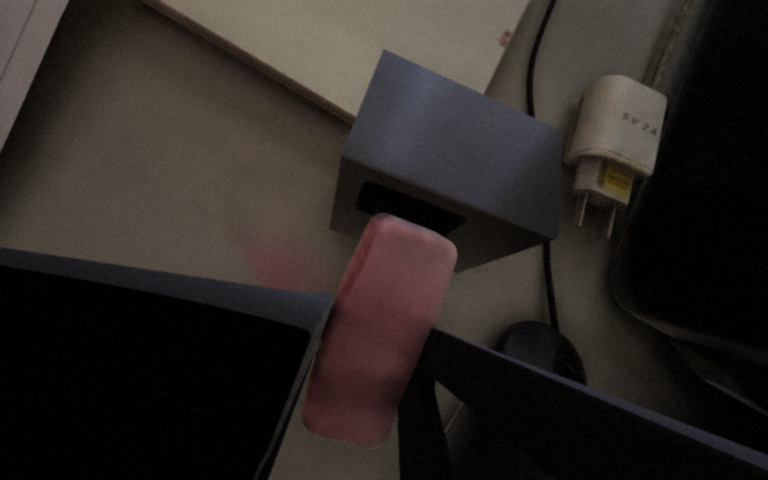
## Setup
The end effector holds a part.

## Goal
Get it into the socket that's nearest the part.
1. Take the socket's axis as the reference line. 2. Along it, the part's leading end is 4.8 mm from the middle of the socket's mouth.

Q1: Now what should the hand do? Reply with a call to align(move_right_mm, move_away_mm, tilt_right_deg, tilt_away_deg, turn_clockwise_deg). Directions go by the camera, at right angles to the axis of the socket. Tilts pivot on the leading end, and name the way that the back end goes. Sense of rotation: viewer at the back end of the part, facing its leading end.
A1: align(-2.9, 4.5, 6, -29, -1)

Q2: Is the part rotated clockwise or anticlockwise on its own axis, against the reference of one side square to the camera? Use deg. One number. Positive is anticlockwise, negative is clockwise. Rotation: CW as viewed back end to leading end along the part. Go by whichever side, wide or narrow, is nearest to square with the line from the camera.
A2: -14

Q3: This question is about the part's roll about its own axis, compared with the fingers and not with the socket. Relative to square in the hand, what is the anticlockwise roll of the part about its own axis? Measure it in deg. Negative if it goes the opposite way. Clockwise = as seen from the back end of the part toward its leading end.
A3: -1

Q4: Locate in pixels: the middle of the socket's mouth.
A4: [406, 213]

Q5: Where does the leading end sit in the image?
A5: [415, 224]

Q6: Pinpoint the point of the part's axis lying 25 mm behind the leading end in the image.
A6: [381, 310]

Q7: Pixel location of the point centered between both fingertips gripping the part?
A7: [366, 328]

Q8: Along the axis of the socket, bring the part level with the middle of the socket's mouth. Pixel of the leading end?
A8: [419, 208]

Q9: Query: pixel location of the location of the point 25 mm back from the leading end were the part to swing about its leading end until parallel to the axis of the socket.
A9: [390, 322]

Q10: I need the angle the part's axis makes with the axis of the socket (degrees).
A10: 29
